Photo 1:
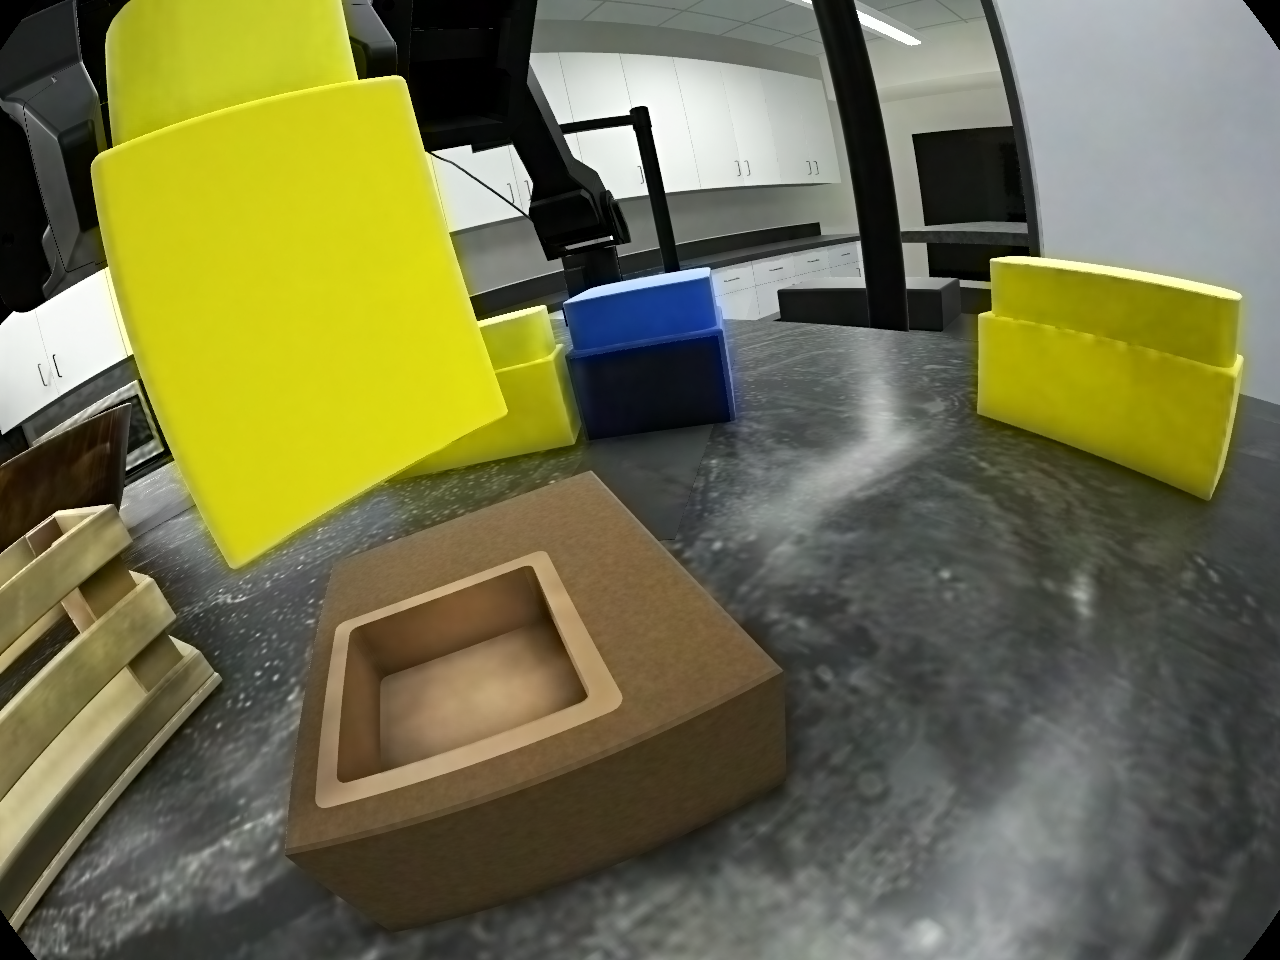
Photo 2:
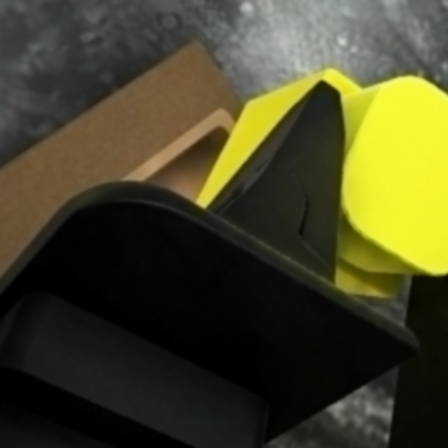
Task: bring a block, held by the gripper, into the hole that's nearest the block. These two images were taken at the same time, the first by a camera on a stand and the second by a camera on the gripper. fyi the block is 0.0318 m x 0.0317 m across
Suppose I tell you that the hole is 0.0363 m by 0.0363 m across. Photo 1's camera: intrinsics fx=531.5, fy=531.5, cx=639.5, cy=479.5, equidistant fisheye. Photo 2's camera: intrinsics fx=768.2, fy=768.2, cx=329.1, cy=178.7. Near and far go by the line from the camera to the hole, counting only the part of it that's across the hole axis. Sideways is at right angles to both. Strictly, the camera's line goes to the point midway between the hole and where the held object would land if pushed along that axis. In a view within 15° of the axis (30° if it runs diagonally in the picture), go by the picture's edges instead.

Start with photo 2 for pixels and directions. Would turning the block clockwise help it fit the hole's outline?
Yes.
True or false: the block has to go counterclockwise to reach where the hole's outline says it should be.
False.
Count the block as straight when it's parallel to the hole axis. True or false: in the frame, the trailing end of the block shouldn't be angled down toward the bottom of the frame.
True
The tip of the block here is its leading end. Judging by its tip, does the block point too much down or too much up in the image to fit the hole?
up
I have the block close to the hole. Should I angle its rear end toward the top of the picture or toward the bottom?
Top
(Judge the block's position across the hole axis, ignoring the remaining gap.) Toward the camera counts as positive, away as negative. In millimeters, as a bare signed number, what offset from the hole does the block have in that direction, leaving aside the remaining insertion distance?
-3.8
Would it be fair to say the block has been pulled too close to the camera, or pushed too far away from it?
pushed
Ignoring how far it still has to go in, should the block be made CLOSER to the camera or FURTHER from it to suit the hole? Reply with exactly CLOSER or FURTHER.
CLOSER
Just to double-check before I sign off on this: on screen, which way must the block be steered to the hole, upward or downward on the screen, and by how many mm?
Downward, 1.1 mm
